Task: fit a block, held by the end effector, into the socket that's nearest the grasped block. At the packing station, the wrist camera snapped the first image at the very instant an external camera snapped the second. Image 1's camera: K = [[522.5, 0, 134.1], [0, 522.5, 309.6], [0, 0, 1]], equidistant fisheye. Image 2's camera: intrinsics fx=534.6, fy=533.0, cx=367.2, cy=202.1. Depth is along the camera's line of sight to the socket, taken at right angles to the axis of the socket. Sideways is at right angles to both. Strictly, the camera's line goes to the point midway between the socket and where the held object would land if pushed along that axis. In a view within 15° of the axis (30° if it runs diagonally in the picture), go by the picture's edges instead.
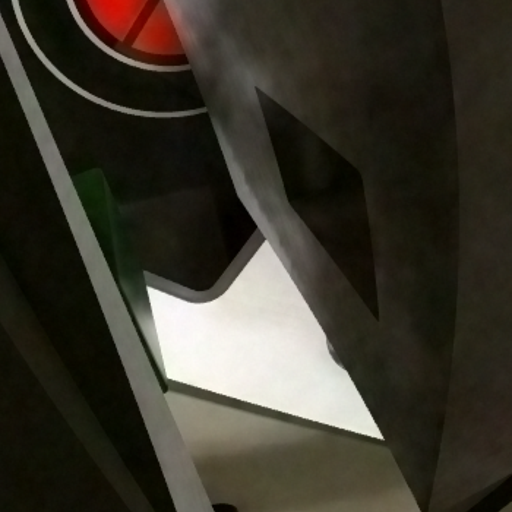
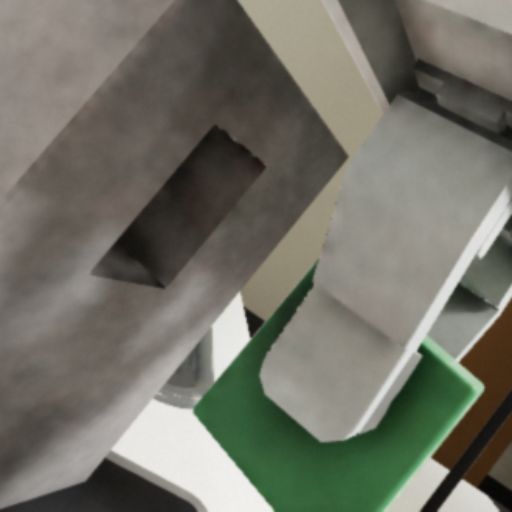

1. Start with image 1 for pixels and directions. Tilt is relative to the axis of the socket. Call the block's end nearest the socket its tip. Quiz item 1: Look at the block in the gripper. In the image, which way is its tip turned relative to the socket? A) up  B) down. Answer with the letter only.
B
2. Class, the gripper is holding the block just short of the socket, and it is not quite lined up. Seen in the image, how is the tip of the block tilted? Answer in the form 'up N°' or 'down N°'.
down 3.6°
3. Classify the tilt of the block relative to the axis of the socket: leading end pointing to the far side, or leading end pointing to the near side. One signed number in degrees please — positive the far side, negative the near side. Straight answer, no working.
0.9
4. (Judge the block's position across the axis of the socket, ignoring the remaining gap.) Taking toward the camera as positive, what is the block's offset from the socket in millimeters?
-7.9 mm
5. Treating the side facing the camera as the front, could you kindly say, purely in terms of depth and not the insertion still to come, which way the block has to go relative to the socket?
Toward the front
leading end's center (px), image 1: [132, 269]
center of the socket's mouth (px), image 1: [315, 191]
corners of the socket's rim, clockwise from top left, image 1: [253, 84], [361, 173], [379, 324], [288, 202]
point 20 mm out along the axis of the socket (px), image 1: [202, 238]
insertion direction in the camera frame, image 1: [0.91, -0.38, -0.14]
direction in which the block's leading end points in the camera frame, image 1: [0.94, -0.32, -0.12]
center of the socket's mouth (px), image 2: [188, 213]
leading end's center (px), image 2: [283, 335]
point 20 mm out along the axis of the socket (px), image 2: [250, 269]
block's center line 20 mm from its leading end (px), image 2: [351, 403]
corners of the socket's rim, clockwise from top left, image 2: [215, 122], [267, 165], [165, 289], [87, 274]
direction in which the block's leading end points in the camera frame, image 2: [-0.72, -0.57, 0.38]
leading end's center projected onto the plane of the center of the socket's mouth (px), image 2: [181, 240]
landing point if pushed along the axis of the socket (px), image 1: [305, 197]
